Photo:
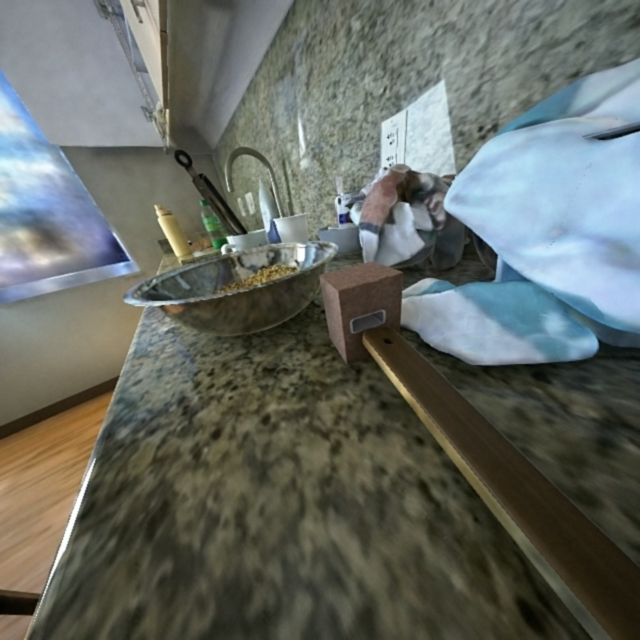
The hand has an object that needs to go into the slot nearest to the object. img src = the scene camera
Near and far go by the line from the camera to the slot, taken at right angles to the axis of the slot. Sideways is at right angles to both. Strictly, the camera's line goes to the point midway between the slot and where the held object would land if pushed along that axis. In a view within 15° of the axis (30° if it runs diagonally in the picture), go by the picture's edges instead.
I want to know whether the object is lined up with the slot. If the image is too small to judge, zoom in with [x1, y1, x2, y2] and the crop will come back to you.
[300, 280, 500, 480]
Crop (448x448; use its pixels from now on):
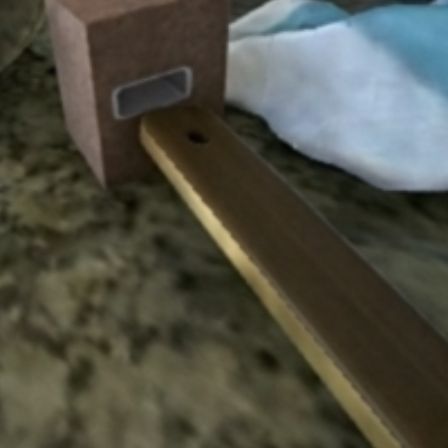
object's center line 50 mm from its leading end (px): [264, 227]
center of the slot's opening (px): [152, 93]
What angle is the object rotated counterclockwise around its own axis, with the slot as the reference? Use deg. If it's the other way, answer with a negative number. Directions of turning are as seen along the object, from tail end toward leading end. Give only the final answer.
-8
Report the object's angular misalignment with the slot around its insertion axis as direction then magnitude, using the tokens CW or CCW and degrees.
CW 8
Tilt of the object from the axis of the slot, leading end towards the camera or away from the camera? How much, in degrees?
0°
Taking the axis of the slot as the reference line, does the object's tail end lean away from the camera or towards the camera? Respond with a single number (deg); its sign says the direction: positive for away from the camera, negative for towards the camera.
0
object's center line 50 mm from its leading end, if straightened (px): [275, 218]
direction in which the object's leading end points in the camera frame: [-0.24, -0.49, 0.83]
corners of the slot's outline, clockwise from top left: [116, 90], [187, 67], [186, 96], [119, 118]
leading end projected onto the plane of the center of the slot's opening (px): [162, 112]
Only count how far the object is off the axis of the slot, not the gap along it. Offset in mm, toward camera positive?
-9 mm
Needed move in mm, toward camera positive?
9 mm
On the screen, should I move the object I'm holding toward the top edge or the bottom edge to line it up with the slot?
top
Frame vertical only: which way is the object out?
Toward the bottom
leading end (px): [165, 115]
